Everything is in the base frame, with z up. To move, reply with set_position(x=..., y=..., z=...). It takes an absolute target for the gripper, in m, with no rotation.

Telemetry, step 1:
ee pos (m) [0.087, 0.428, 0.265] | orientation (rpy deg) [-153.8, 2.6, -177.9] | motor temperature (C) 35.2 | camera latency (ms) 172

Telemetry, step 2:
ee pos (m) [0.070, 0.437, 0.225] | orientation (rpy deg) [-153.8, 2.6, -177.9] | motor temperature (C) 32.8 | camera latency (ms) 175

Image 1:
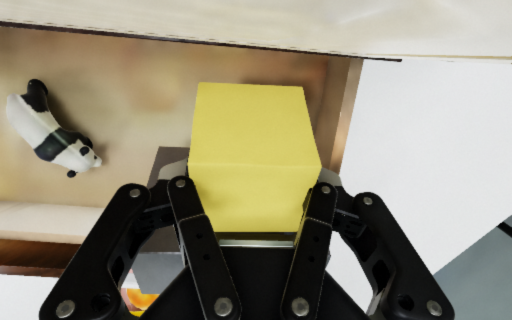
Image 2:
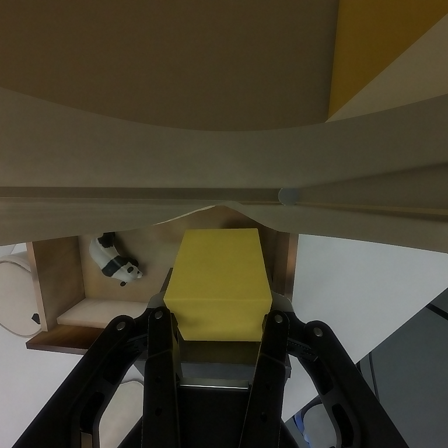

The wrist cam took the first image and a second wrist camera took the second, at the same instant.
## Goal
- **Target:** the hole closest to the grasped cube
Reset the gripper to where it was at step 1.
set_position(x=0.087, y=0.428, z=0.265)
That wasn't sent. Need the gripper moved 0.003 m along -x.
set_position(x=0.067, y=0.437, z=0.225)
